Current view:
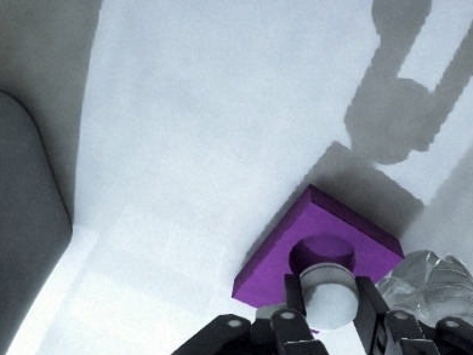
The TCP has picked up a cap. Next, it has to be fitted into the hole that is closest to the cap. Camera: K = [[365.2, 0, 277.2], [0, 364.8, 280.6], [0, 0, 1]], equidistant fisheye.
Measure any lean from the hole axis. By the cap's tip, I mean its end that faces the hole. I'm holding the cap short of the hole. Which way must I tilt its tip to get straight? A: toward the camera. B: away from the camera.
A
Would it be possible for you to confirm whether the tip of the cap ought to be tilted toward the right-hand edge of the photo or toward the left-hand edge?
It ought to be tilted toward the right-hand edge.
